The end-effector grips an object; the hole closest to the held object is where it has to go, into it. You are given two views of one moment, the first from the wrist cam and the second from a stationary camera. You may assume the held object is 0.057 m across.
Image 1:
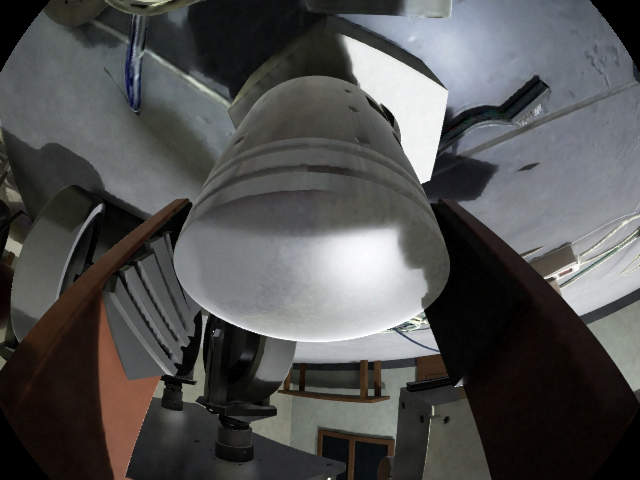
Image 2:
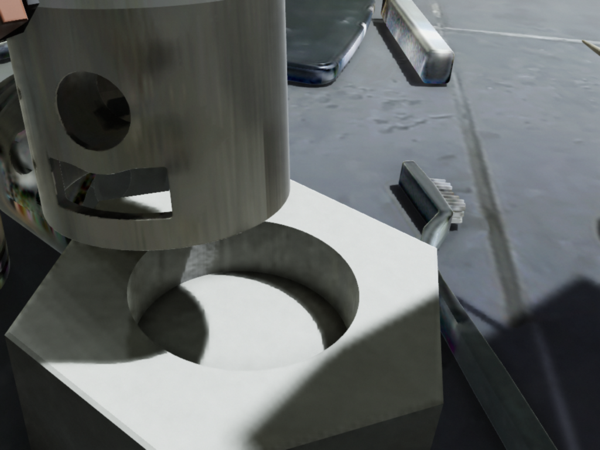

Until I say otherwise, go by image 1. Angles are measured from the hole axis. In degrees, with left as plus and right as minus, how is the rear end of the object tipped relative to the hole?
-1.6°

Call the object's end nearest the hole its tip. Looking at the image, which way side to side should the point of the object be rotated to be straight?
Right

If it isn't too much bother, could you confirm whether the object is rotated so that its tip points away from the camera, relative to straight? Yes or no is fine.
Yes

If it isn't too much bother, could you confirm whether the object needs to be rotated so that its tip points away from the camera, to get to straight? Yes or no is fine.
No

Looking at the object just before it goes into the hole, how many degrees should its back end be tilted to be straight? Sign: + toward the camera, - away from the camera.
-9.1°

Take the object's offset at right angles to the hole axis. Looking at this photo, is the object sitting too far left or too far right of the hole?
It's sitting too far left.

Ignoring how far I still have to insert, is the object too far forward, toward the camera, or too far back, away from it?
It's too far forward.

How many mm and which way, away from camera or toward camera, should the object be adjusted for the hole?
15.8 mm away from the camera.

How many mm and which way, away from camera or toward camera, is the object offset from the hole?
15.8 mm toward the camera.
